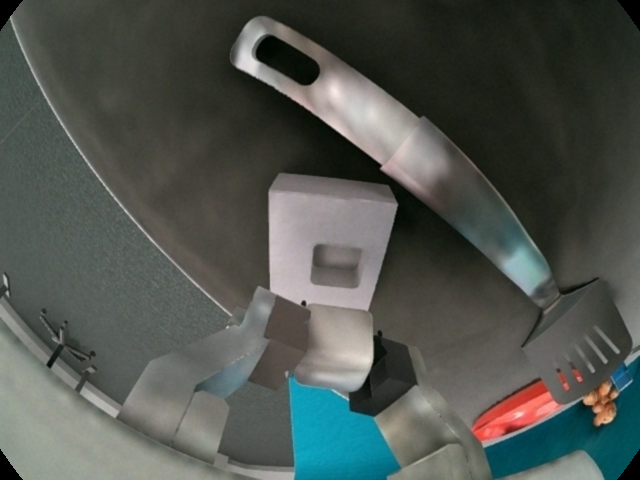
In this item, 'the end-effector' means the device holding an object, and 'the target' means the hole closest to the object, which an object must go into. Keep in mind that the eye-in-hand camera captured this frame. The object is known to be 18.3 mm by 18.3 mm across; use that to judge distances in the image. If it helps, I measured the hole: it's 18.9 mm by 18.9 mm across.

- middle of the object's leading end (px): (335, 322)
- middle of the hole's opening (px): (337, 267)
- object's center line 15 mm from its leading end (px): (330, 367)
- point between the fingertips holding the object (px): (331, 336)
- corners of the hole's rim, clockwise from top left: (313, 242), (368, 248), (358, 289), (309, 284)
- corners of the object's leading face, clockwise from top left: (306, 298), (372, 306), (361, 341), (304, 334)
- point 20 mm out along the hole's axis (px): (337, 308)
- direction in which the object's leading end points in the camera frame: [0.12, -0.55, 0.82]
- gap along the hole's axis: 25.4 mm
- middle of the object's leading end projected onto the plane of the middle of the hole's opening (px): (336, 267)
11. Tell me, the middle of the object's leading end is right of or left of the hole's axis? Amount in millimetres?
left, 0.4 mm
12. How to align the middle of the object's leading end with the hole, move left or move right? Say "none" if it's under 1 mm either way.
none
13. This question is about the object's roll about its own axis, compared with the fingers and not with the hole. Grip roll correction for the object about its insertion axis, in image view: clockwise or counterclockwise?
clockwise
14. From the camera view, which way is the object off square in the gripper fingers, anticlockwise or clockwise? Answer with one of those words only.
anticlockwise
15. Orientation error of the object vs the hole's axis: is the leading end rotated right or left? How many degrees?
right, 4°
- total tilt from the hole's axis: 4°
